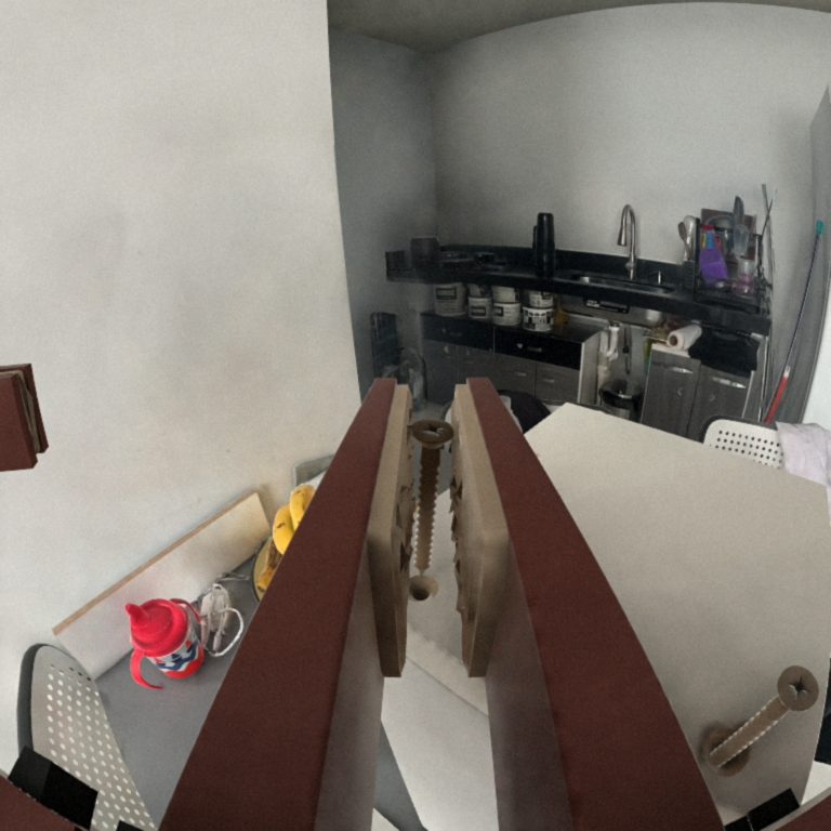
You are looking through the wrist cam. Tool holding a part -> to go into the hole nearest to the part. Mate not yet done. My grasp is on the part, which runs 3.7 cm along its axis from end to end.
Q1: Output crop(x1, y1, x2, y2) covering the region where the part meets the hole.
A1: crop(310, 460, 490, 640)
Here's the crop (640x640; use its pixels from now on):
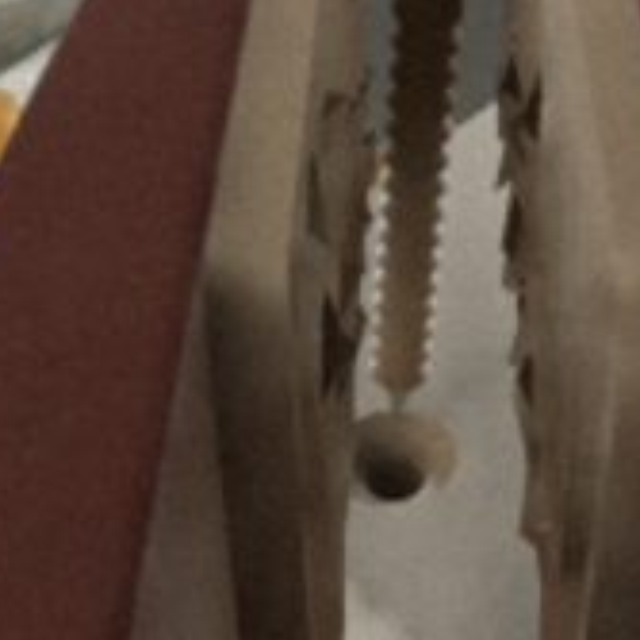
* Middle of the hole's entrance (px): [393, 457]
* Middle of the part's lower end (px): [395, 421]
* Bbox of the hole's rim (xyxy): [339, 417, 447, 498]
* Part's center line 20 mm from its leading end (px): [415, 170]
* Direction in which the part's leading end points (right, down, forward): [-0.04, 0.88, 0.46]
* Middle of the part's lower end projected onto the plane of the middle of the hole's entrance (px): [396, 434]
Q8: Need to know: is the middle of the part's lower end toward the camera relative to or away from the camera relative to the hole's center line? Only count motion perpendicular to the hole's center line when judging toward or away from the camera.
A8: Away
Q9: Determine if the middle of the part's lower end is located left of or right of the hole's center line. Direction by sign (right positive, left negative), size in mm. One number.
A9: +0.3
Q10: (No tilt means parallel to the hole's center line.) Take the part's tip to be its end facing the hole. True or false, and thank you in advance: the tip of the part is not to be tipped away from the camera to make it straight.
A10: True
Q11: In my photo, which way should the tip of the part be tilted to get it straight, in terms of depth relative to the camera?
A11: Toward the camera
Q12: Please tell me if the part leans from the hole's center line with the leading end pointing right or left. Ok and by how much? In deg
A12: 6 degrees left
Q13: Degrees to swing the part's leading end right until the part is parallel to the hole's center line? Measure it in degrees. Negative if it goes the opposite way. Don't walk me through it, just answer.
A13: +6
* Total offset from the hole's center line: 1.8 mm
